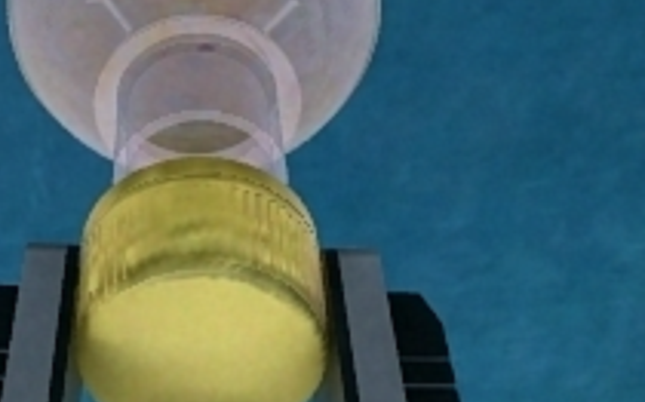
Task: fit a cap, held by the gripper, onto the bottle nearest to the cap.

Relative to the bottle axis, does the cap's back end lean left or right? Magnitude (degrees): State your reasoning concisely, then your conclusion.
Leading end at (199, 252)
20 mm back along its center line: (201, 361)
If it were straight, that would be at (201, 362)
The difference has a component of 0.7 px right
At about 8.55 px/mm, that's 0.7 / 8.55 = 0.1 mm
Its back end leans asin(0.1 / 20) = 0° that way
=> 0 deg

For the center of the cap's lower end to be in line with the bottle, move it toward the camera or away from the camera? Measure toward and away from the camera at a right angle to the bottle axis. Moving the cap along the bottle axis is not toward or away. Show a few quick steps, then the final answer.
Leading end at (199, 252), bottle at (200, 183)
Gap along the axis ≈ 20.9 mm
Pushed straight on, it lands at (197, 158)
Its miss has a component of 24.1 px toward the camera
Scale that way ≈ 5.61 px/mm
Offset = 24.1 / 5.61 = 4.3 mm
=> Away
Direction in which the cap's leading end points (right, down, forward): [0.02, -0.55, 0.83]
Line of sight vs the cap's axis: 39 deg
